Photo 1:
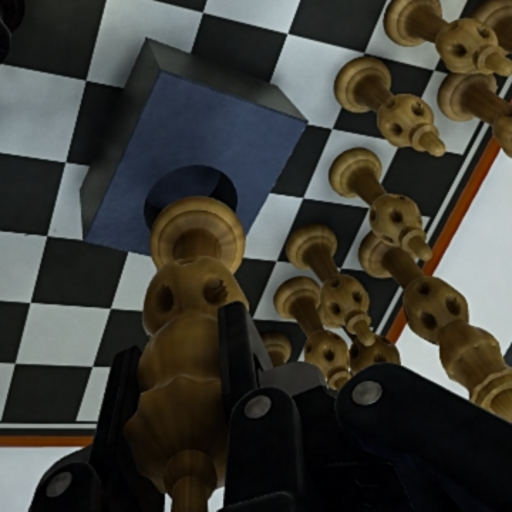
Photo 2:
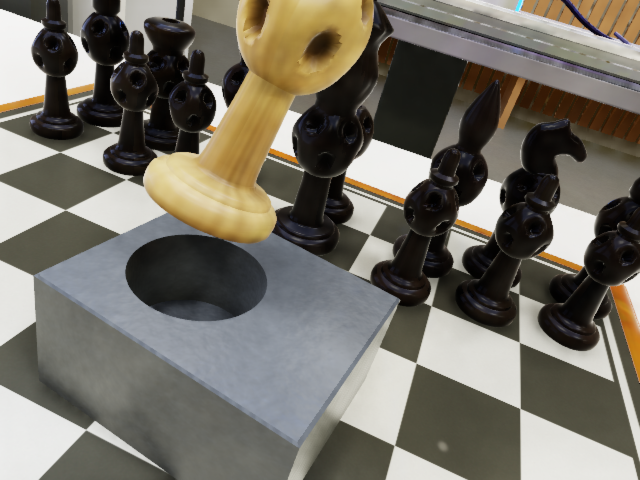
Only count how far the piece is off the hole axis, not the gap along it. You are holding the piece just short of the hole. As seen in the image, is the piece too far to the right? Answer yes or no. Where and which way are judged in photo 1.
No
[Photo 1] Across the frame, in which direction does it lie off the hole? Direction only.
left
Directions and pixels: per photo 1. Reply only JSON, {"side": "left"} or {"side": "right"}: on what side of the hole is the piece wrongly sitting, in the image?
{"side": "left"}
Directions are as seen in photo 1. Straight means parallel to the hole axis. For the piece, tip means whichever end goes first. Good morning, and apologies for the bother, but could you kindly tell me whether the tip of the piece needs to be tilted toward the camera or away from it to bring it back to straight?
Toward
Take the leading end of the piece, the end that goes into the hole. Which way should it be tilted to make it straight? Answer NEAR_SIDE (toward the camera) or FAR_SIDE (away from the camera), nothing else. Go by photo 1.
NEAR_SIDE
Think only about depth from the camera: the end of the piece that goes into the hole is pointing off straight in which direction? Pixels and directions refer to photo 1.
Away from the camera
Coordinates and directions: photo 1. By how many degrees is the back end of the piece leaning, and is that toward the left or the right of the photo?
8°, toward the left.
